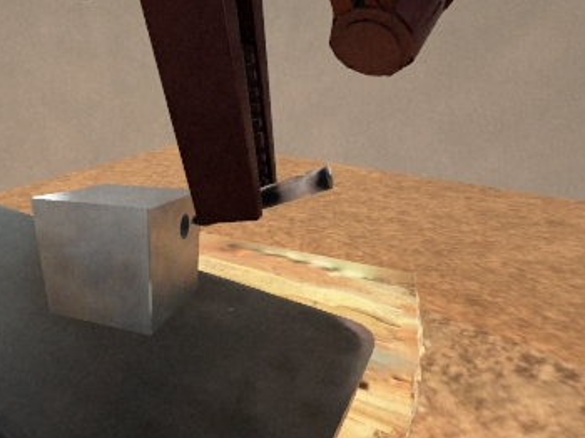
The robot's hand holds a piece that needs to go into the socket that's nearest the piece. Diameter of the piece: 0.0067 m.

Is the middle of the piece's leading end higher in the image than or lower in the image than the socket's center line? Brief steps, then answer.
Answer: Leading end at (191,221), socket at (184,226)
Gap along the axis ≈ 4.9 mm
Pushed straight in, it lands at (179,220)
Its miss has a component of 5.6 px up in the image
Scale that way ≈ 2.59 px/mm
Offset = 5.6 / 2.59 = 2.2 mm
Answer: higher
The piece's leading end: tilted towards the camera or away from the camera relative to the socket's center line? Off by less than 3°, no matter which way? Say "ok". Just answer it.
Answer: away
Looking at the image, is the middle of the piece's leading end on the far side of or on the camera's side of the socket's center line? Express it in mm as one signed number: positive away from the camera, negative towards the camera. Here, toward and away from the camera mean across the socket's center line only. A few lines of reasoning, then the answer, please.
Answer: Leading end at (191,221), socket at (184,226)
Gap along the axis ≈ 4.9 mm
Pushed straight in, it lands at (179,220)
Its miss has a component of 5.7 px towards the camera
Scale that way ≈ 0.9 px/mm
Offset = 5.7 / 0.9 = 6.3 mm
Answer: -6.3
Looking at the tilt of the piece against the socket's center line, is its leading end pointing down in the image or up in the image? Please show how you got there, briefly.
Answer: Leading end at (191,221)
50 mm back along its center line: (325,178)
If it were straight, that would be at (330,235)
The difference has a component of 53.7 px up in the image
At about 3.39 px/mm, that's 53.7 / 3.39 = 15.8 mm
Its rear end leans asin(15.8 / 50) = 18° that way, so its leading end points down in the image
Answer: down
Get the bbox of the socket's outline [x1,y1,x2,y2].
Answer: [180, 213, 189, 239]
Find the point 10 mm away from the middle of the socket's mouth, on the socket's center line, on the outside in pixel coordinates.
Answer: (208,229)
